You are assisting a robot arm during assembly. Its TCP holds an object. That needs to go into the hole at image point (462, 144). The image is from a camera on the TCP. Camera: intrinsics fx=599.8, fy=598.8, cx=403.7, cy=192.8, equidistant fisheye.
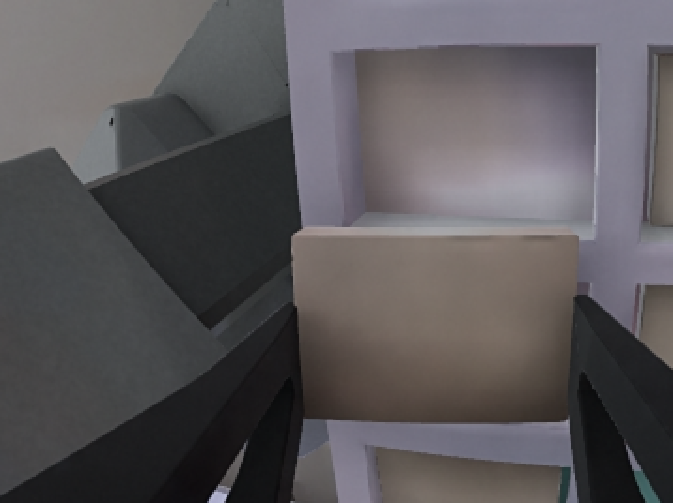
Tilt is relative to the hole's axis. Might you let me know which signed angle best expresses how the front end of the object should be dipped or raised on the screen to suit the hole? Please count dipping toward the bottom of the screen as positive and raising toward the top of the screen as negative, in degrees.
-11°

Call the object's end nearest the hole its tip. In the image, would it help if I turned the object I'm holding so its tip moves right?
Yes

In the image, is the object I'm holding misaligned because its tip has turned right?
No

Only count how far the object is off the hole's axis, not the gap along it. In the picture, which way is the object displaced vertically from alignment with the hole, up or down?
Down

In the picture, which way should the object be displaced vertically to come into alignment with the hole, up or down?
Up

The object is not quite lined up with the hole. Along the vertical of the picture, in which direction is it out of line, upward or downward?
Downward

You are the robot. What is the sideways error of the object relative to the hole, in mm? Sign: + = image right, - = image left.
-1.1 mm
